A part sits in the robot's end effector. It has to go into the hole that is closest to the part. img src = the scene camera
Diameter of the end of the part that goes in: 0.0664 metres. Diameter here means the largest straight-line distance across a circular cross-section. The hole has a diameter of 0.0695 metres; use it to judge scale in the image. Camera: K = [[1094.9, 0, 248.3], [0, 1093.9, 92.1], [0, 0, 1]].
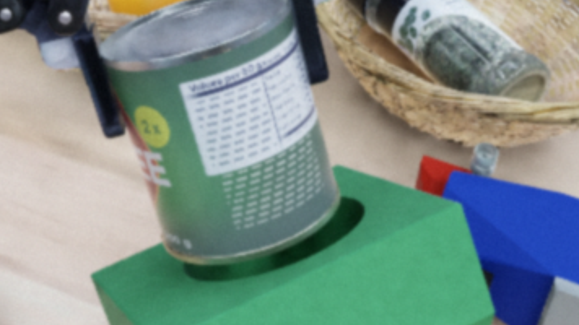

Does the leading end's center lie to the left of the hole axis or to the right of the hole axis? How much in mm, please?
left, 5.1 mm
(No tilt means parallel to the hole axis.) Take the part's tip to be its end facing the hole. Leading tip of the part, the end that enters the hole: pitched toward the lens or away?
Away
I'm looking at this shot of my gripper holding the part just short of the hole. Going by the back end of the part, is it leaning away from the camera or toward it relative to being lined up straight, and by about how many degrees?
Toward the camera, 9°
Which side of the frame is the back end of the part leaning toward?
Right
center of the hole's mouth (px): (273, 236)
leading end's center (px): (251, 216)
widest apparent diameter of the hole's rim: 190 px
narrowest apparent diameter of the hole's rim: 60 px
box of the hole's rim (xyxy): [183, 196, 364, 281]
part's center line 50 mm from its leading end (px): (213, 90)
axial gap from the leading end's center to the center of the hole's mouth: 10.6 mm
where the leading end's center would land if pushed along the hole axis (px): (260, 242)
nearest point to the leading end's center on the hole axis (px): (264, 210)
